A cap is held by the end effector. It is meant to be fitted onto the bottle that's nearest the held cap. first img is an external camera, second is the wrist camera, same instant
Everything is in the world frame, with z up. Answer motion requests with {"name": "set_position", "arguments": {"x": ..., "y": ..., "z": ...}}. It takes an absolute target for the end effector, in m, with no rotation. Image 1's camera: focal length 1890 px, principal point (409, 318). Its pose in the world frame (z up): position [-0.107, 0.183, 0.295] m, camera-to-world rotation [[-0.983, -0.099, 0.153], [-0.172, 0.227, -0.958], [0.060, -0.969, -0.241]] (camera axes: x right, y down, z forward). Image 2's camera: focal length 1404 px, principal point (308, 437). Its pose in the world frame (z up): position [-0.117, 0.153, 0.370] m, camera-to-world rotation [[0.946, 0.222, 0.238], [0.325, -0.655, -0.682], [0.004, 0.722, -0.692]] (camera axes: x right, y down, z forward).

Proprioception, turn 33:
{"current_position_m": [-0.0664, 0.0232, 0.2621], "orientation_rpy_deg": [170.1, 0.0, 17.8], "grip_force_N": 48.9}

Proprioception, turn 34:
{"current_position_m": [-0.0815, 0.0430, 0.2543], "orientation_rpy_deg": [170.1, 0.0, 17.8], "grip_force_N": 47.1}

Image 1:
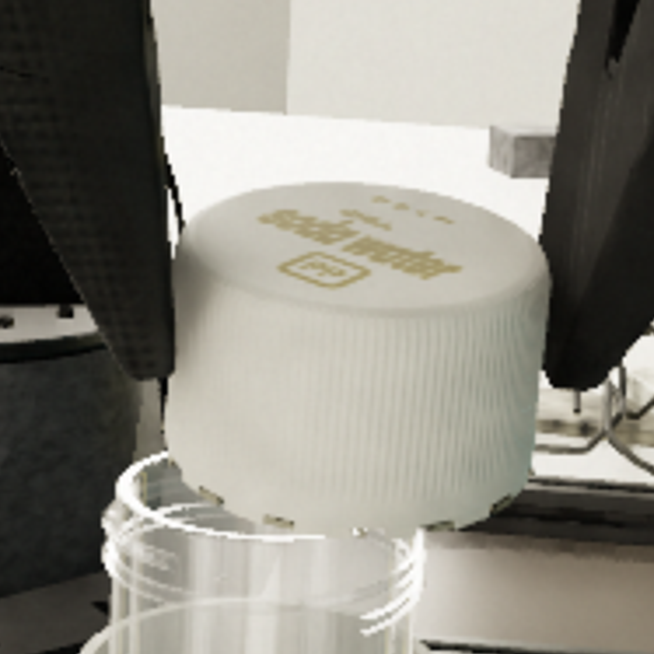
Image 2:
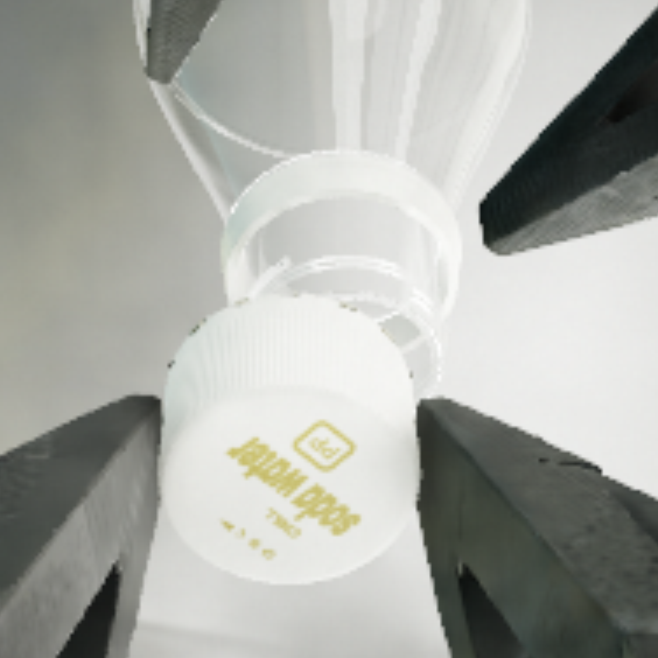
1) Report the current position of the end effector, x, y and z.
[-0.0815, 0.0430, 0.2543]
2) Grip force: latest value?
47.1 N
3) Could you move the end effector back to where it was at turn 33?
{"name": "set_position", "arguments": {"x": -0.0664, "y": 0.0232, "z": 0.2621}}
